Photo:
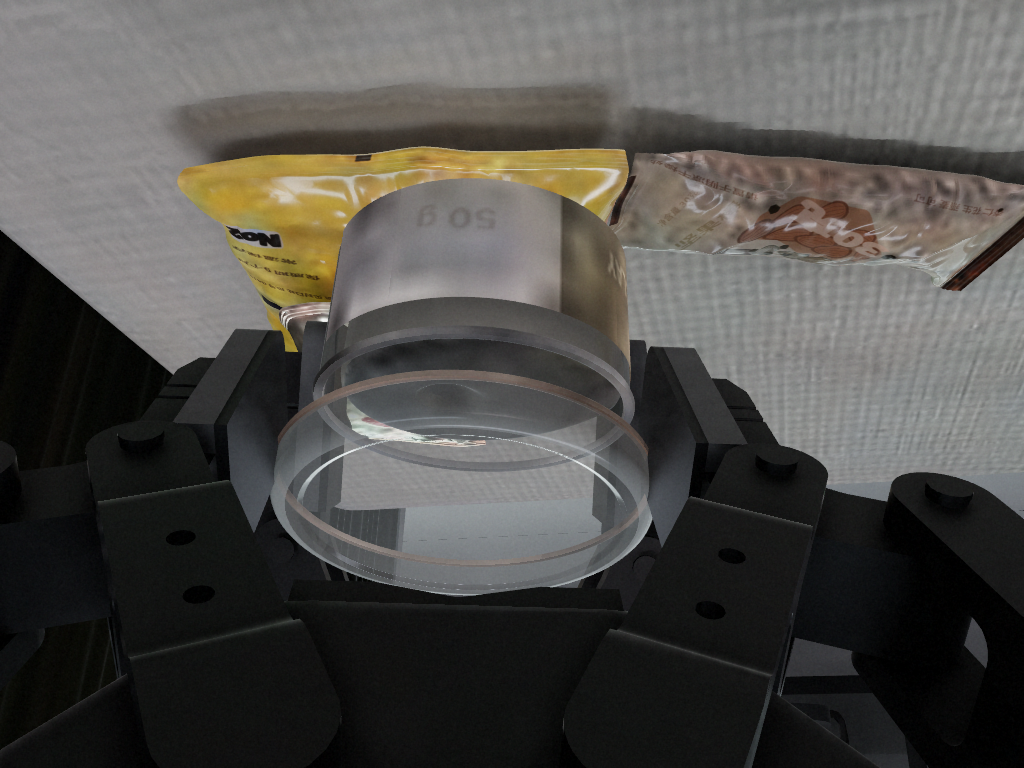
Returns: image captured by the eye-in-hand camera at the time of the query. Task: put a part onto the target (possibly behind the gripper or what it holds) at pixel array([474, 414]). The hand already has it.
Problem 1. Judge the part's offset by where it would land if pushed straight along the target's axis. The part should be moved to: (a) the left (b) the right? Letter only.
b
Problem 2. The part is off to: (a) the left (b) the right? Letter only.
a
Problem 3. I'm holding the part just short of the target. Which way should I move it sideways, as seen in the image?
Right.
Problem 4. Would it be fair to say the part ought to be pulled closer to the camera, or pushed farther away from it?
pushed
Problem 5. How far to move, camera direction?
10.6 mm away from the camera.
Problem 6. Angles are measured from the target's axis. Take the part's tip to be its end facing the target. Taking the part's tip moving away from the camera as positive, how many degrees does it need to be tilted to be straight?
-8°
